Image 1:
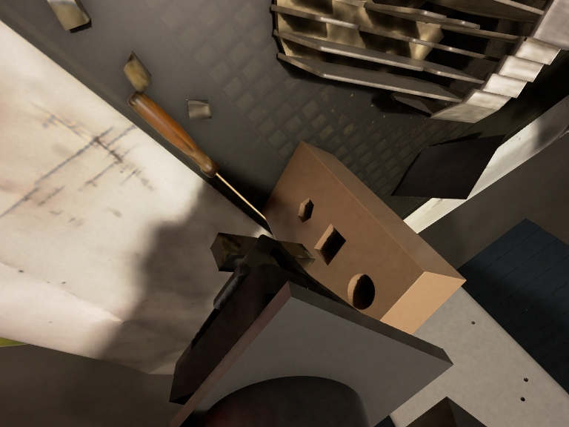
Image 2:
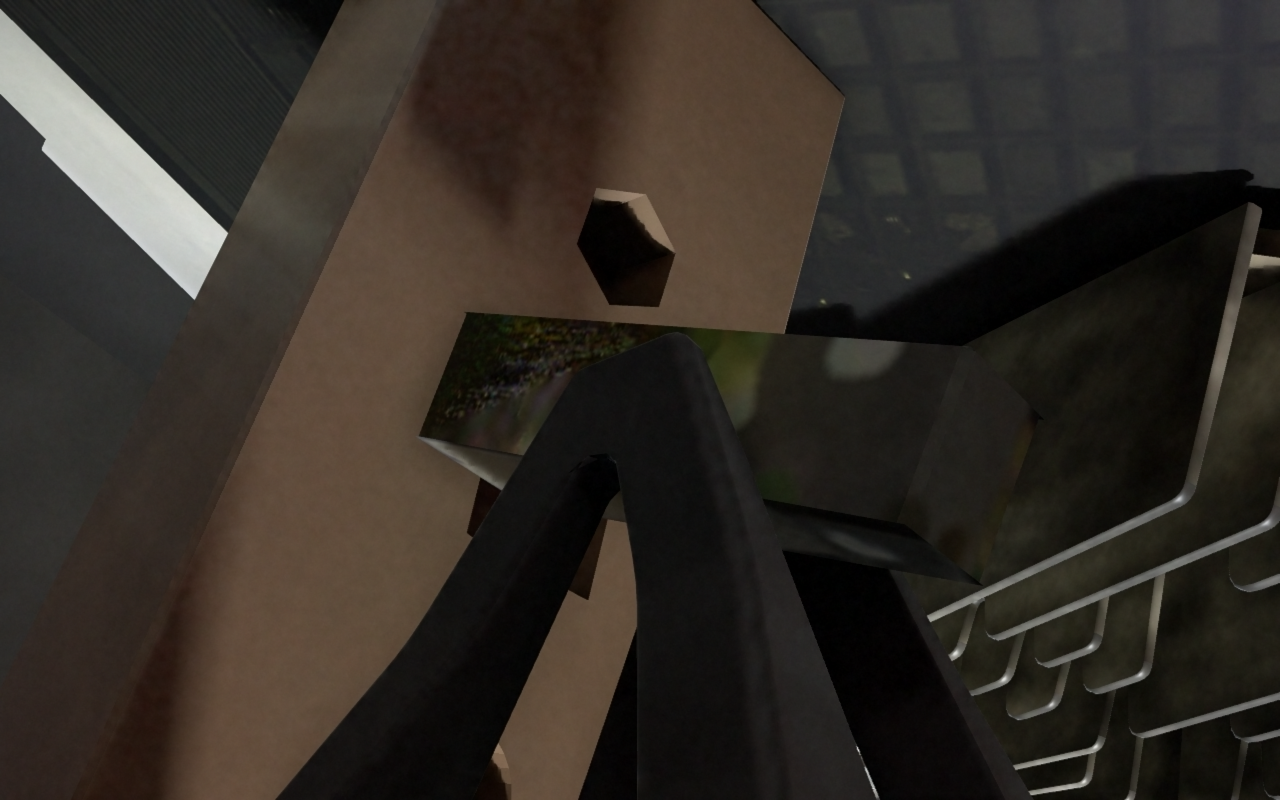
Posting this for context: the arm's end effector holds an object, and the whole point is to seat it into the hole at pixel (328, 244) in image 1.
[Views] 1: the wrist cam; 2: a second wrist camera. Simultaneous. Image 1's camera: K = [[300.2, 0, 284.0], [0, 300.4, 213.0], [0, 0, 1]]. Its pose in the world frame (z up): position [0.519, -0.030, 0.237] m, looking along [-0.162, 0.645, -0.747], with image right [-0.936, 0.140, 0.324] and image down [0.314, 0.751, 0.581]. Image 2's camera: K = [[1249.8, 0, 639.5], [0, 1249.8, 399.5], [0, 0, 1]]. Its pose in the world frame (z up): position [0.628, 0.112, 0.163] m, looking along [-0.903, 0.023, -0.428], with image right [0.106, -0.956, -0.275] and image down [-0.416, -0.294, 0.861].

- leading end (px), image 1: (302, 261)
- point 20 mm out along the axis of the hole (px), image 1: (306, 239)
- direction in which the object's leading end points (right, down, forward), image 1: [0.70, 0.18, 0.69]
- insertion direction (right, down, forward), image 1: [0.82, 0.23, 0.53]
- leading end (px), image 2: (492, 410)
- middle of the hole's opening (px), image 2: (546, 496)
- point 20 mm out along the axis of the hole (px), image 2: (644, 482)
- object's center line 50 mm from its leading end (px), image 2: (798, 444)
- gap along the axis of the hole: 10.9 mm
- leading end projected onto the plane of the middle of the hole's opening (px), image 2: (443, 421)
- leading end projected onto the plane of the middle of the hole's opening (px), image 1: (313, 263)

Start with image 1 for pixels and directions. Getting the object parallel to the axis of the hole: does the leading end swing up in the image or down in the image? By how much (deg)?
down, 2°

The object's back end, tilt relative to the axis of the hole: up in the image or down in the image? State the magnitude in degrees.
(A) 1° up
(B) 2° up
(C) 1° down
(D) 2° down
D

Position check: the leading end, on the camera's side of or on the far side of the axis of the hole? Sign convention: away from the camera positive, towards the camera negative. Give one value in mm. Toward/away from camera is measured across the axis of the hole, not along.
12.3

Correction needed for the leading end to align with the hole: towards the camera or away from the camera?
towards

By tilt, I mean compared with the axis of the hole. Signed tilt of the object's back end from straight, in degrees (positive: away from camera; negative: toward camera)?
-11°

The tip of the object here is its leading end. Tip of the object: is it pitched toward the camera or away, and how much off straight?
Away, 11°

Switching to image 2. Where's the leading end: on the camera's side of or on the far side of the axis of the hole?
camera's side

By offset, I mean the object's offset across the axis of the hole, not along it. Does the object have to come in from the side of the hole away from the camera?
No
